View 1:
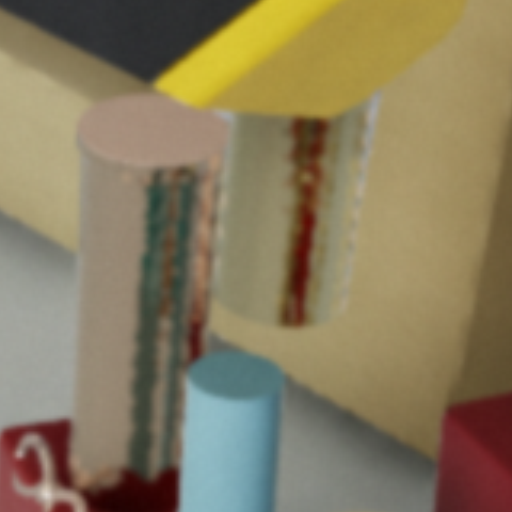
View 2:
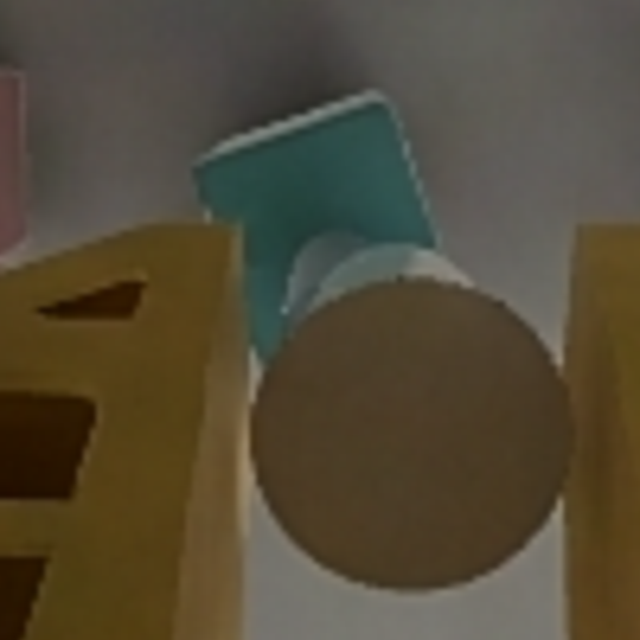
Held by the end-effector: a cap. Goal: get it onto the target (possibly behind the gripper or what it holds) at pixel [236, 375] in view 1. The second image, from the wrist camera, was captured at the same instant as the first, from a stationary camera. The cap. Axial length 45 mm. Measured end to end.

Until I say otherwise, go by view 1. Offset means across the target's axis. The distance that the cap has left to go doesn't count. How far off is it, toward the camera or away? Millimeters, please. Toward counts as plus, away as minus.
+3 mm

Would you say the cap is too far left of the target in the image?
No

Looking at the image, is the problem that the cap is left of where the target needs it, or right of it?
It's right of it.

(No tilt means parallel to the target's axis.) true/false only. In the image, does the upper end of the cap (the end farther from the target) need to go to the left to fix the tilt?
true

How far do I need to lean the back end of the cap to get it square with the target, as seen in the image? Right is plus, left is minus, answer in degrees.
-2.2°

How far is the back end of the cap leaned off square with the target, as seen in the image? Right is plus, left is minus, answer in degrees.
2.2°
